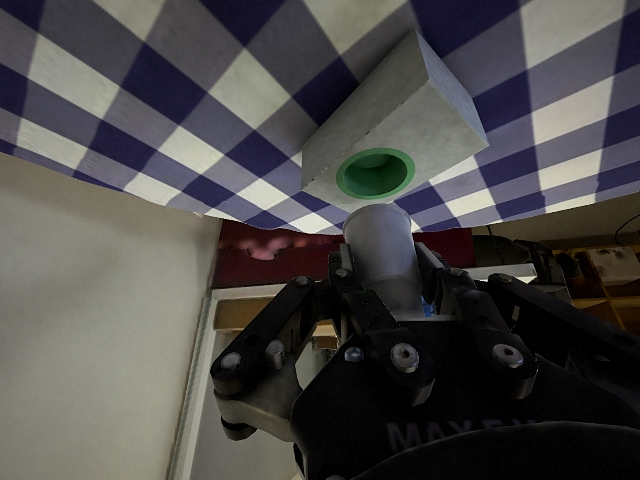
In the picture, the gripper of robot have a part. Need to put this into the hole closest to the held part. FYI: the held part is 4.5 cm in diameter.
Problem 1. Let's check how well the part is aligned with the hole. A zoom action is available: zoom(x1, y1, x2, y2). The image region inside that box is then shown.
zoom(240, 120, 500, 380)
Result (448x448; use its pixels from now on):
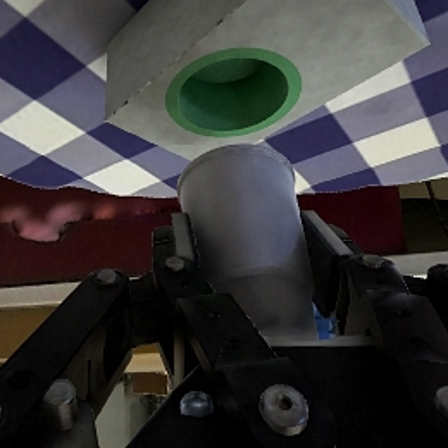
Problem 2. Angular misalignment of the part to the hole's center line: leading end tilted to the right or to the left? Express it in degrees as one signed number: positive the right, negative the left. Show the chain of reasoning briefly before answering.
Leading end at [234, 185]
50 mm back along its center line: [253, 302]
If it were straight, that would be at [247, 313]
The difference has a component of 7.1 px to the right
At about 3.1 px/mm, that's 7.1 / 3.1 = 2.3 mm
Its tail end leans asin(2.3 / 50) = 3° that way, so its leading end points to the left
Answer: -3
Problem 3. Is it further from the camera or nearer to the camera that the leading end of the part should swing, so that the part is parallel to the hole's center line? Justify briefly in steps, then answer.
If it were straight, the part would be seen about 61° from end-on
It's seen about 49° from end-on
Its tail end leans 61 - 49 = 12° nearer to the camera, so its leading end points further from the camera
Answer: nearer
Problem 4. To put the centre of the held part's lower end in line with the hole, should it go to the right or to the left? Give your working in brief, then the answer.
Leading end at [234, 185], hole at [231, 98]
Gap along the axis ≈ 39.3 mm
Pushed straight in, it lands at [226, 105]
Its miss has a component of 6.2 px to the left
Scale that way ≈ 2.42 px/mm
Offset = 6.2 / 2.42 = 2.6 mm
Answer: right
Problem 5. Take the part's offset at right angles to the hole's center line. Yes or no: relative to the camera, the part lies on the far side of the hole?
Yes
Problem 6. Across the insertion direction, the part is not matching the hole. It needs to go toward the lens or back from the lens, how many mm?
Toward the lens, 4.3 mm.
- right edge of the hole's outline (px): [288, 89]
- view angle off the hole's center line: 51 degrees
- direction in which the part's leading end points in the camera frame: [0.01, -0.78, 0.63]
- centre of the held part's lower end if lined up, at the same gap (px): [240, 179]
